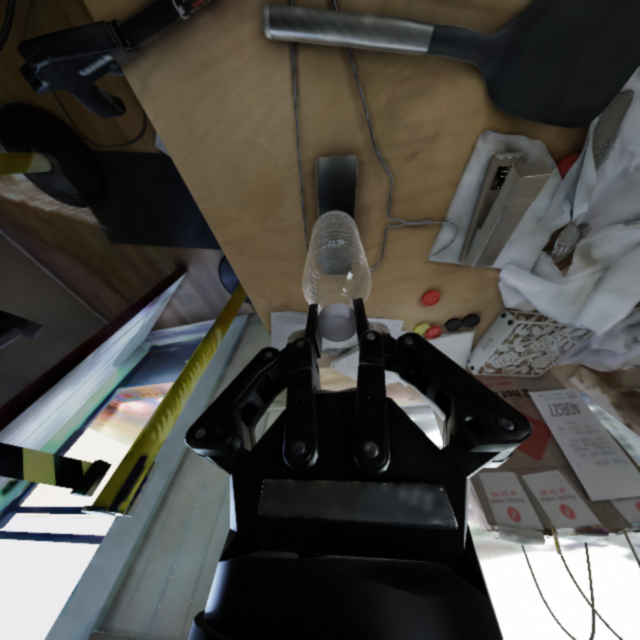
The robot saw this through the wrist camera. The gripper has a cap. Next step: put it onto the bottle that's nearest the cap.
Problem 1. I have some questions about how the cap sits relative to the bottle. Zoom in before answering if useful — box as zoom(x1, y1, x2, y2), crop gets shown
zoom(280, 270, 380, 370)
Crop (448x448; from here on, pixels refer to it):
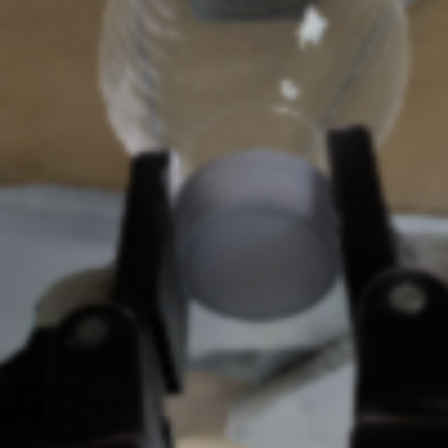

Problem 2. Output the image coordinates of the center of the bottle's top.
[255, 173]

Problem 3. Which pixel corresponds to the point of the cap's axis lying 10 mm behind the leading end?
[257, 258]

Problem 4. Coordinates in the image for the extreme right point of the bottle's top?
[336, 171]

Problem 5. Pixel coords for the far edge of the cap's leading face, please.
[258, 279]

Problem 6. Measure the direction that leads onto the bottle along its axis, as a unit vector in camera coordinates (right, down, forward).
[0.05, -0.64, 0.77]

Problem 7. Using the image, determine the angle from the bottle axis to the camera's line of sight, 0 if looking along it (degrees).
37

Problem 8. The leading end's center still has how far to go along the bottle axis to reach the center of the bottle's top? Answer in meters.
0.0101 m

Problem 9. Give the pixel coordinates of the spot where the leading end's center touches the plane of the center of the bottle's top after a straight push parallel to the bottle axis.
[255, 180]

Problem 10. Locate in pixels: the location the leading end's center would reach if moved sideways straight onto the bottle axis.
[256, 210]

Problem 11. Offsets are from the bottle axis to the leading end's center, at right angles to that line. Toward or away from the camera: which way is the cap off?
Away from the camera

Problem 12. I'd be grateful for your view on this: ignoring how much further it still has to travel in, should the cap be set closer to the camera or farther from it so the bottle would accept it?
closer
